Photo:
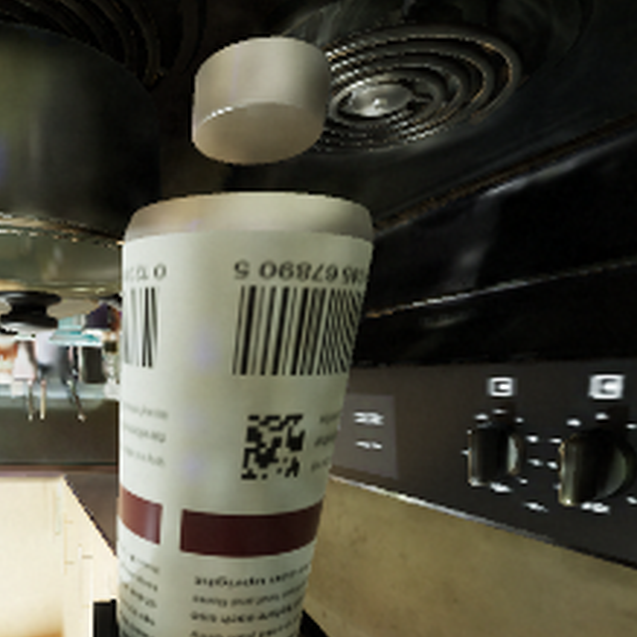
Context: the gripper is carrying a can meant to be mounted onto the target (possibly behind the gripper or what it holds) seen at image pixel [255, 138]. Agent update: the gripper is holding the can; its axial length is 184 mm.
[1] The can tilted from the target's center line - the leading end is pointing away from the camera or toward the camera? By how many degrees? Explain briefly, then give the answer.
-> If it were straight, the can would be seen about 74° from end-on
It's seen about 81° from end-on
Its tail end leans 81 - 74 = 7° away from the camera, so its leading end points toward the camera
=> Toward, 7°
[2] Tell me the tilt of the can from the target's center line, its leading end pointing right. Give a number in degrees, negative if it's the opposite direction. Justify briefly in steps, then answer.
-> Leading end at x=246, y=217
50 mm back along its center line: x=222, y=447
If it were straight, that would be at x=224, y=451
The difference has a component of 1.9 px left
At about 4.03 px/mm, that's 1.9 / 4.03 = 0.5 mm
Its tail end leans asin(0.5 / 50) = 1° that way, so its leading end points right
=> 1
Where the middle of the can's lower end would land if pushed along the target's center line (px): x=252, y=144
